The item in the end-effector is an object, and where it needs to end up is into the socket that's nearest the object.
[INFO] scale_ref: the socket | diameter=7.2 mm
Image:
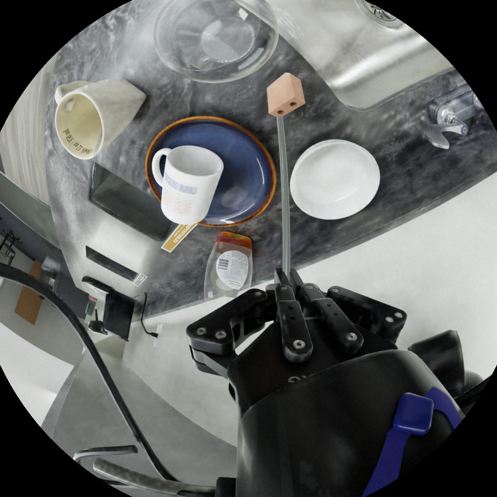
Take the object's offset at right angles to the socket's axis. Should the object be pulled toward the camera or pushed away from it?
pulled
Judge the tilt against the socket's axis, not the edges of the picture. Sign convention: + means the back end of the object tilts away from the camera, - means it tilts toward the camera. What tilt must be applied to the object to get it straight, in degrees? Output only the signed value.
+5
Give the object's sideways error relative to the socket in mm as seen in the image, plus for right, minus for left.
-1.6 mm
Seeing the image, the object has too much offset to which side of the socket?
The left
